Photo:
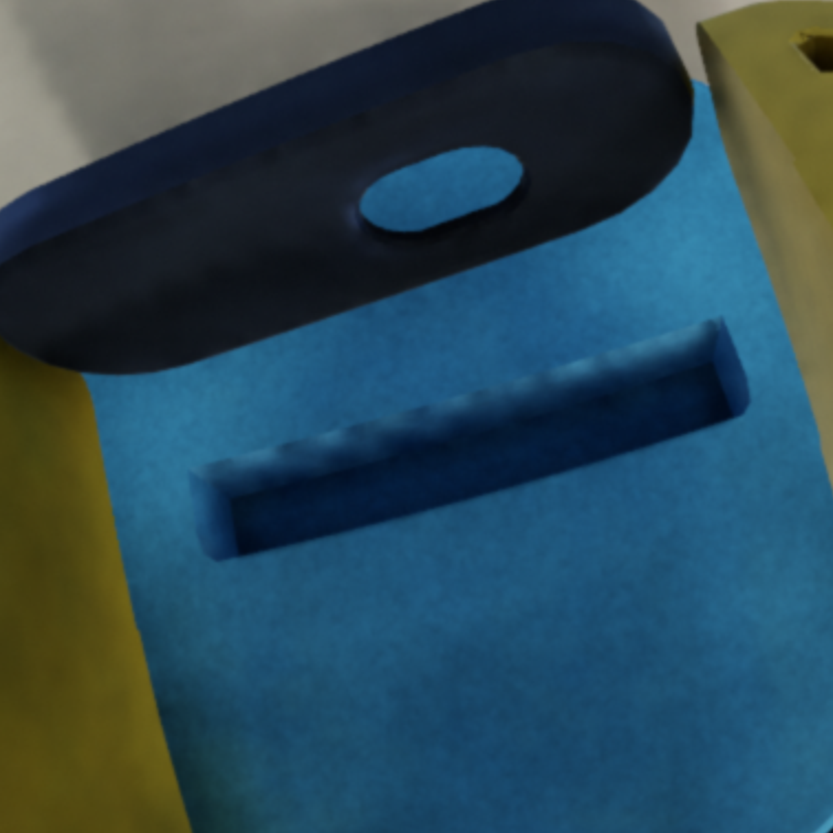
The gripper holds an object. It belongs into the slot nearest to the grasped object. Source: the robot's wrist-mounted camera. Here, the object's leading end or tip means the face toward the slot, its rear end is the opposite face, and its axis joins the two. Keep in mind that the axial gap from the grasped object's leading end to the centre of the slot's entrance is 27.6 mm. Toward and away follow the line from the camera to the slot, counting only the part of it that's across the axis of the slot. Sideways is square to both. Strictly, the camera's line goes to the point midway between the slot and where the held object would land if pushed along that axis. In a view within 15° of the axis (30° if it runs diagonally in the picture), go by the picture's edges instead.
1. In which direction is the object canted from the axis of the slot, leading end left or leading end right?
right
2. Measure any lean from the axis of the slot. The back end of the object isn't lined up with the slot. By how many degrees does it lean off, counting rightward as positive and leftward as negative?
-7.7°
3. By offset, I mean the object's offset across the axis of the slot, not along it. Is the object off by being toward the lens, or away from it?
Away from the lens, 4 mm.
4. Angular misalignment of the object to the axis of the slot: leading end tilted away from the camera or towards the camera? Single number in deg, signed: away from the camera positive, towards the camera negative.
-3.8
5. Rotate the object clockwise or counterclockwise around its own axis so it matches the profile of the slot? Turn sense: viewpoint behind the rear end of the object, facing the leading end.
counterclockwise
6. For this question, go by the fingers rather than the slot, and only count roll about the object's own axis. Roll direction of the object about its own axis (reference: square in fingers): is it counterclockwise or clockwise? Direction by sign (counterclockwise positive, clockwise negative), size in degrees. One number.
1.3
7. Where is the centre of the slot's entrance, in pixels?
(464, 446)
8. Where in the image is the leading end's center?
(373, 283)
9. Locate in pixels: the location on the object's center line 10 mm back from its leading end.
(315, 215)
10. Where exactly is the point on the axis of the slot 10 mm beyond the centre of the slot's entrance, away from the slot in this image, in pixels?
(447, 412)
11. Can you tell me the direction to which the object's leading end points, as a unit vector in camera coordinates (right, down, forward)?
[0.35, 0.49, 0.80]
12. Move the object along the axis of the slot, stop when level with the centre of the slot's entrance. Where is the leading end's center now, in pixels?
(438, 410)
